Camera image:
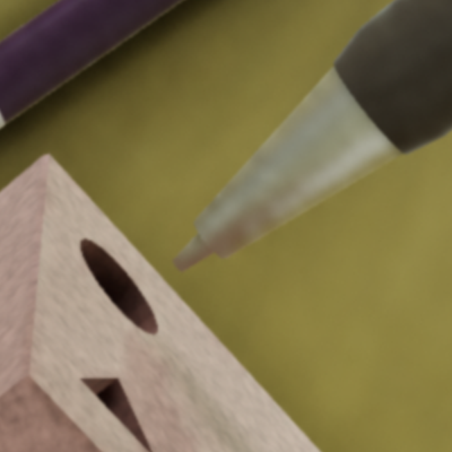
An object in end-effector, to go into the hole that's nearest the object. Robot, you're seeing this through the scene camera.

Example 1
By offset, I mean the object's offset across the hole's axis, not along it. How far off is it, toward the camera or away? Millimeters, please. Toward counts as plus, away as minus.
+0.9 mm
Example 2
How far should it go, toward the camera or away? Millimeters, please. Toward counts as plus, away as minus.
-0.9 mm
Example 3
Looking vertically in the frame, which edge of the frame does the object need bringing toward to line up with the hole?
The top edge
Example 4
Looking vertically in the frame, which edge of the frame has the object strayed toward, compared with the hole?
The bottom edge
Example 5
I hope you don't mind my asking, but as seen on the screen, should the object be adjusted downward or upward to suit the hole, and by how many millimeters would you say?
Upward, 1.6 mm
